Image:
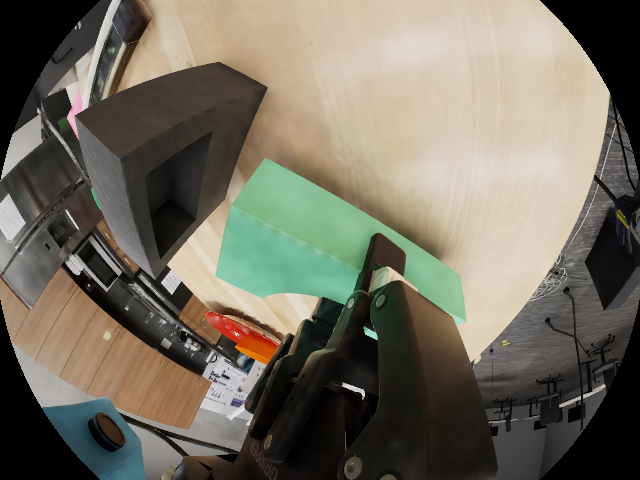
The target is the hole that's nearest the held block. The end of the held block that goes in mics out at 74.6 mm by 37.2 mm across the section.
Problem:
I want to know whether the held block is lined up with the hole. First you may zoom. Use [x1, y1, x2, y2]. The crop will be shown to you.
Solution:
[100, 60, 420, 380]
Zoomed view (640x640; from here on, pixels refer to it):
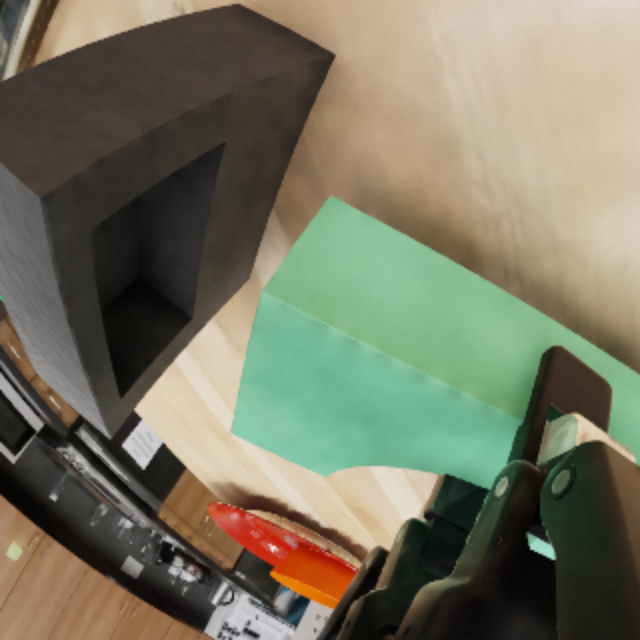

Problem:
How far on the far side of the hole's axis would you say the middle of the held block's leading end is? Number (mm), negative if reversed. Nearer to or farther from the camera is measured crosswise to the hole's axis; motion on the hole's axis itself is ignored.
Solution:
4.6

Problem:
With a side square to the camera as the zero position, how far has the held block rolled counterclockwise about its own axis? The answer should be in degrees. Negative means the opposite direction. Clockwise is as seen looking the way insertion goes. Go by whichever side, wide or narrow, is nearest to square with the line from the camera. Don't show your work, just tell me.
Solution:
-34

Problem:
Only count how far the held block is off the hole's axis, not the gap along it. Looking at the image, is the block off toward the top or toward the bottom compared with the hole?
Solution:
It's off toward the top of the image.

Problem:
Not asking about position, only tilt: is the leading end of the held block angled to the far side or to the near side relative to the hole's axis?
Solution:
Near side

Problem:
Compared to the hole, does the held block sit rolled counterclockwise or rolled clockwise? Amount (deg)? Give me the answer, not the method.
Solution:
1° clockwise

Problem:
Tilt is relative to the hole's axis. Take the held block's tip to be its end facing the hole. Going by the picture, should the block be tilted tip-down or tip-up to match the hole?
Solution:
tip-up

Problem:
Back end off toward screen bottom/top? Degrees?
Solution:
Toward screen top, 8°
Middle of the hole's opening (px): x=156, y=288
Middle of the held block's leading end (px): x=267, y=329
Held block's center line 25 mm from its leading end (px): x=346, y=369
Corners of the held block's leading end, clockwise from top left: x=330, y=194, x=271, y=349, x=228, y=433, x=260, y=292
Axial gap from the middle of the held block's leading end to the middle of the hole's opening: 33.1 mm
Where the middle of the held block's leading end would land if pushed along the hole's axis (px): x=179, y=266
